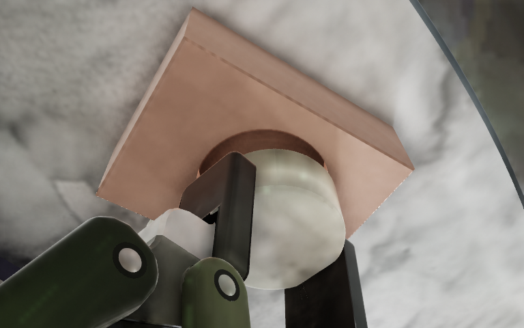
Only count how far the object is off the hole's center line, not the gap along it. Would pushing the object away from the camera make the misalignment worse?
Yes
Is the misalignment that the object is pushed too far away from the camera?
Yes
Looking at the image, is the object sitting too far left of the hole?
No
